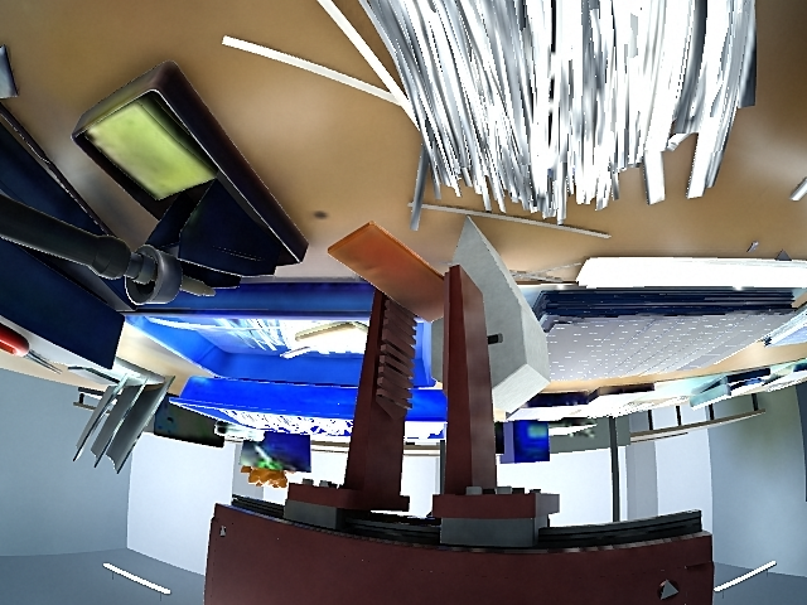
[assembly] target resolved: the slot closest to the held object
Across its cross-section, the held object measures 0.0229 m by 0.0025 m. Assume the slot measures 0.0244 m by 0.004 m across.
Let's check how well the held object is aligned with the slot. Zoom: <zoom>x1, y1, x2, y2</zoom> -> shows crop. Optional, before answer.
<zoom>310, 180, 570, 440</zoom>
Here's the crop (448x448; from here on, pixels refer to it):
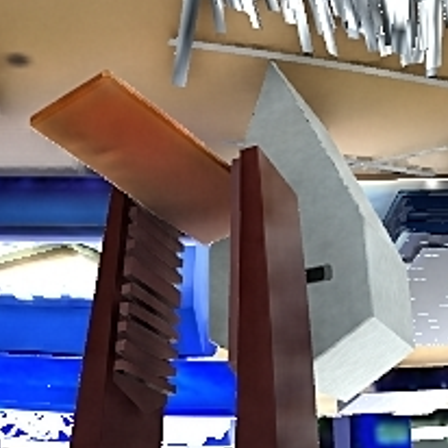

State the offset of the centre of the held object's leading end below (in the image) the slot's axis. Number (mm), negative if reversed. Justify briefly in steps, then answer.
Leading end at (244, 226), slot at (284, 280)
Gap along the axis ≈ 32.2 mm
Pushed straight in, it lands at (295, 265)
Its miss has a component of 12.7 px up in the image
Scale that way ≈ 3.33 px/mm
Offset = 12.7 / 3.33 = 3.8 mm
Answer: -3.8

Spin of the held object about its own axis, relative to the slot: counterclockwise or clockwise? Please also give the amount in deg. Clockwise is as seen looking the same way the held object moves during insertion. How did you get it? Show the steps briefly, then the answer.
Across its leading end, its midline runs from (204, 243) to (285, 208)
Matched to the slot, that would run from (203, 235) to (287, 216)
So it's rolled about 10° counterclockwise
Answer: Counterclockwise, 10 deg

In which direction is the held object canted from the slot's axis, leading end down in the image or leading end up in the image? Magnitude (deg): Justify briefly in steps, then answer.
Leading end at (244, 226)
50 mm back along its center line: (118, 135)
If it were straight, that would be at (119, 133)
The difference has a component of 1.1 px down in the image
At about 4.56 px/mm, that's 1.1 / 4.56 = 0.2 mm
Its tail end leans asin(0.2 / 50) = 0° that way
Answer: 0 deg
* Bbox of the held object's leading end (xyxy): [203, 203, 287, 247]
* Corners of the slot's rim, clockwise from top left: (245, 281), (324, 265), (325, 279), (246, 294)
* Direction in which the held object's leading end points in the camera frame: [0.56, 0.35, 0.75]
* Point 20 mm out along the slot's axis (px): (253, 259)
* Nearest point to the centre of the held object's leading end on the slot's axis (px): (231, 244)
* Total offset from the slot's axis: 5.3 mm
